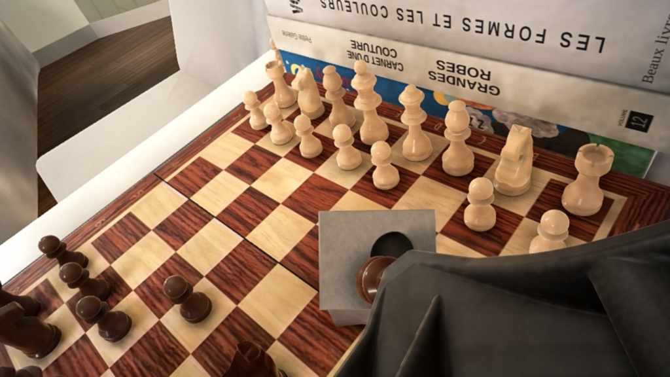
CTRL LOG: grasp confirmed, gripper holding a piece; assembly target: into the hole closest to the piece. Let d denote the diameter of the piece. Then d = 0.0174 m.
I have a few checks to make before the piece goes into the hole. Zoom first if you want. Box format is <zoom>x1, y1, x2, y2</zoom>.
<zoom>310, 210, 450, 350</zoom>
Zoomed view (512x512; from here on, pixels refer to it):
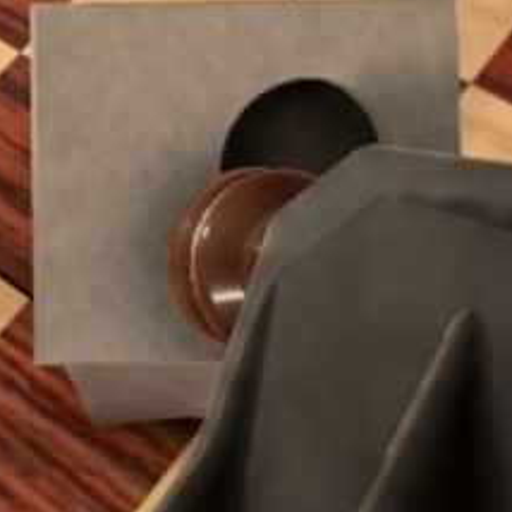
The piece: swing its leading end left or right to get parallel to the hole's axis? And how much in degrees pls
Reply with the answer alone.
Right, 21°
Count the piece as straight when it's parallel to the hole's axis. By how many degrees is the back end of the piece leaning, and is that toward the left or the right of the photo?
21°, toward the right.
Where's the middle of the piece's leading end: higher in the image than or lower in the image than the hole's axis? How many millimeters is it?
Lower, 7.7 mm
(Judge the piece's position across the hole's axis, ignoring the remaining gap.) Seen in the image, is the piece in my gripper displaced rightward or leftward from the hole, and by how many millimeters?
Leftward, 7.0 mm
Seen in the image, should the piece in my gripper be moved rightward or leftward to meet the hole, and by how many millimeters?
Rightward, 7.0 mm
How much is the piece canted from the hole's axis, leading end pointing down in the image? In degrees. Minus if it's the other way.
3
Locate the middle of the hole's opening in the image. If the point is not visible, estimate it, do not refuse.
[313, 172]
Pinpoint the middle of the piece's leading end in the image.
[250, 258]
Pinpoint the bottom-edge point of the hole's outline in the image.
[315, 267]
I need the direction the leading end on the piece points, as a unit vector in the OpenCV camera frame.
[-0.33, 0.12, 0.93]
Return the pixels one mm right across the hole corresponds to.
10.0
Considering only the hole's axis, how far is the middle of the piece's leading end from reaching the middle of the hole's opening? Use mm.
Hard to tell from nearly end-on: about 0 to 11 mm. A look from the side would settle it.
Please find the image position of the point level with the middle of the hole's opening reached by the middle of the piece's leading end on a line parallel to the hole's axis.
[244, 249]
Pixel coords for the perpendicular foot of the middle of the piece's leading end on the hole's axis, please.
[322, 177]
